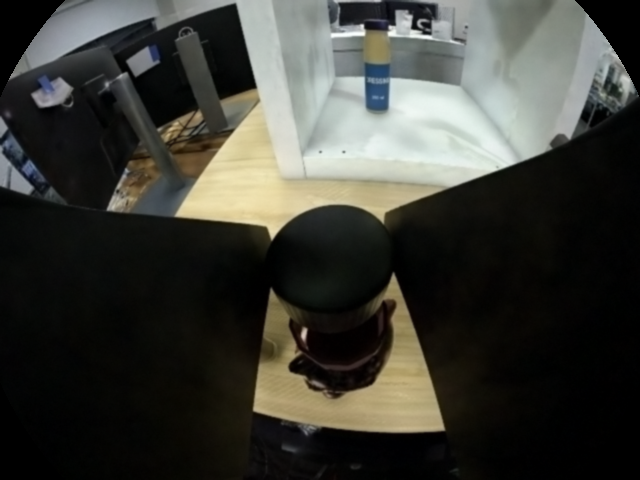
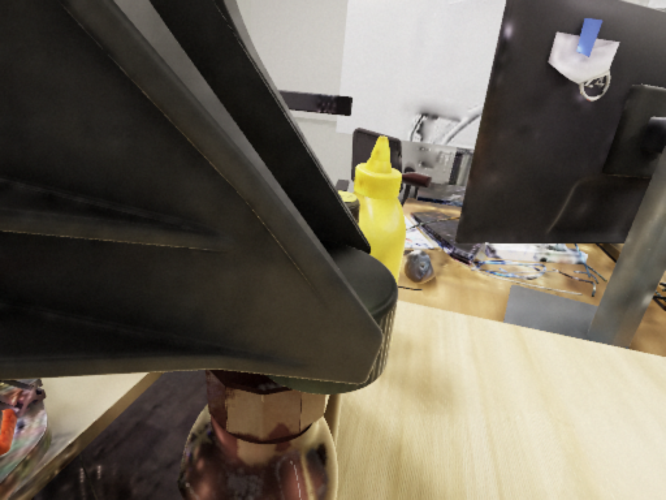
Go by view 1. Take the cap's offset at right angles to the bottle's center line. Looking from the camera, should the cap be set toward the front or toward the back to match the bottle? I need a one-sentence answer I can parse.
It should be set toward the front.
